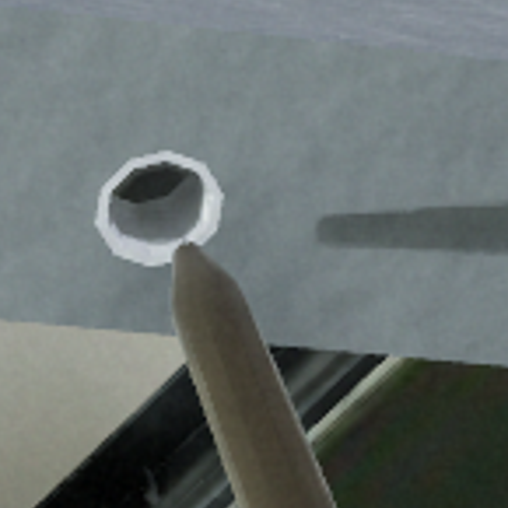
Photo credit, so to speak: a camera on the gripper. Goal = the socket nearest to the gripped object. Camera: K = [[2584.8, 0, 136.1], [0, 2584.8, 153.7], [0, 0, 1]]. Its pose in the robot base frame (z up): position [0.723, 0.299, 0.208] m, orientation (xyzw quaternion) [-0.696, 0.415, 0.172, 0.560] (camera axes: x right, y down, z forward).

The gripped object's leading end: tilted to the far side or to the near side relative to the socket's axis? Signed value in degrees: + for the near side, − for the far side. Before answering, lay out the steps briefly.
Leading end at (187, 256)
20 mm back along its center line: (238, 380)
If it were straight, that would be at (225, 373)
The difference has a component of 11.3 px to the far side
At about 13.74 px/mm, that's 11.3 / 13.74 = 0.8 mm
Its rear end leans asin(0.8 / 20) = 2° that way, so its leading end points to the near side
Final answer: 2
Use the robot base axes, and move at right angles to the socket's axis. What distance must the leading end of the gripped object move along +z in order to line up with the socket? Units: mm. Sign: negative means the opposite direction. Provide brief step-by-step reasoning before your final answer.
Move right ≈ -0.9 mm, along [0.80, -0.36, -0.48]
Move to the far side ≈ -2.3 mm, along [-0.43, 0.20, -0.88]
z: -0.9 × -0.48 + -2.3 × -0.88 = 2.5 mm
Final answer: 2.5
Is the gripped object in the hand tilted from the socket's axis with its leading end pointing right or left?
Left
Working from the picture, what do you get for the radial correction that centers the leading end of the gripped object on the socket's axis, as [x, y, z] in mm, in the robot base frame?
[0.2, -0.1, 2.4]
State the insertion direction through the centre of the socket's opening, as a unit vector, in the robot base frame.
[0.41, 0.91, 0.00]
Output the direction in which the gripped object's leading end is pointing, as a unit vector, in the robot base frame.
[0.40, 0.91, 0.05]
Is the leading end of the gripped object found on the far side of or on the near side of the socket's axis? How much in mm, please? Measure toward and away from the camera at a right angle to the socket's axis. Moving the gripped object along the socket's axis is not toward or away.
2.3 mm to the far side
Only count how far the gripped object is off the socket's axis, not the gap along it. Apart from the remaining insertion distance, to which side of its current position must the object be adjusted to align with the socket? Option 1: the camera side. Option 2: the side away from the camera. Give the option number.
1
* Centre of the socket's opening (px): (159, 209)
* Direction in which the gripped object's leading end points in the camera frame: [-0.15, -0.37, 0.92]
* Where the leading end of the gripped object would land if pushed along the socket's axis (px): (179, 232)
